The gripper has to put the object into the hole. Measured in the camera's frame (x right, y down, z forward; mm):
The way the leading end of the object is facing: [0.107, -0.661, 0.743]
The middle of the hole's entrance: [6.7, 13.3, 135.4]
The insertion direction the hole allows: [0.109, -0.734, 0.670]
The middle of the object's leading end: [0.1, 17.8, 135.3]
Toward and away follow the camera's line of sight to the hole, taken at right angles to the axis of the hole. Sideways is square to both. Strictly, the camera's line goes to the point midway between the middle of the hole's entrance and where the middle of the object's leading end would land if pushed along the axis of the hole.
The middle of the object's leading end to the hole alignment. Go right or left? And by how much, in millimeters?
right, 6.0 mm
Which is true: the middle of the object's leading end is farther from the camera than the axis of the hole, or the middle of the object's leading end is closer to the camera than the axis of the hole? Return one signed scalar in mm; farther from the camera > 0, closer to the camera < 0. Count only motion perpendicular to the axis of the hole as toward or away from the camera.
3.2
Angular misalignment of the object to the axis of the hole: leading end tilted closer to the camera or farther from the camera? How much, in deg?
farther, 6 deg
